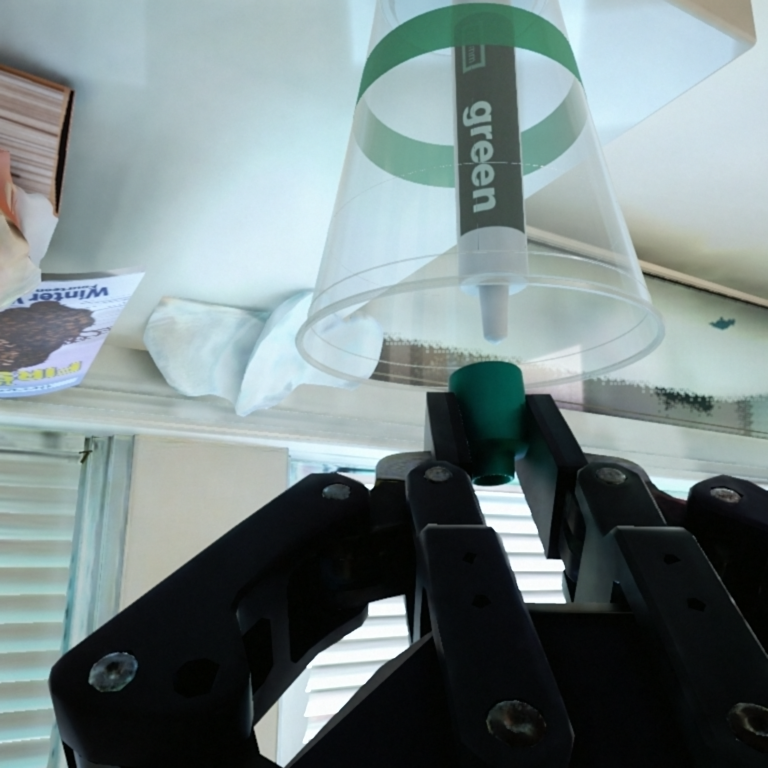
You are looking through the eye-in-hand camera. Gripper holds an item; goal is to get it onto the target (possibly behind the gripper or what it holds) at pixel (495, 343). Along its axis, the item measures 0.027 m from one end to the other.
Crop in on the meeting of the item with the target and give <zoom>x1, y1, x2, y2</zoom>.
<zoom>360, 310, 560, 510</zoom>
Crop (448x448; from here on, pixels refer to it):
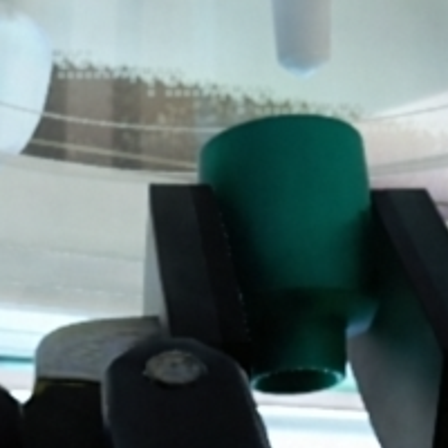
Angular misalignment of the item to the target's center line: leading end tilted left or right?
Left
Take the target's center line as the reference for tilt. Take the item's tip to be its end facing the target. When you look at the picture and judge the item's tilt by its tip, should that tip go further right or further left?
The tip should go further right.
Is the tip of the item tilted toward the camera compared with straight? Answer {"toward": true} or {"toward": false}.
{"toward": false}
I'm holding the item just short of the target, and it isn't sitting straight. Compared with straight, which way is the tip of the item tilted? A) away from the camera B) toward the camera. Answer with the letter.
A
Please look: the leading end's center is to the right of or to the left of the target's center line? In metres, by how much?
Left, 0.003 m
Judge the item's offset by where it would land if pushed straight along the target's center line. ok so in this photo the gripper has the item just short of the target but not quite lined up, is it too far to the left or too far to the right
too far to the left
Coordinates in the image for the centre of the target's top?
(304, 73)
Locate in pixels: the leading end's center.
(279, 146)
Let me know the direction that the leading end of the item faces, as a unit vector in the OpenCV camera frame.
[0.00, -0.90, 0.44]
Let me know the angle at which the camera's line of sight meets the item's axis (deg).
63°
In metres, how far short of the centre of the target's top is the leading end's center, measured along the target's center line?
0.008 m
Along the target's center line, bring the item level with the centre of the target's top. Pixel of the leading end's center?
(276, 74)
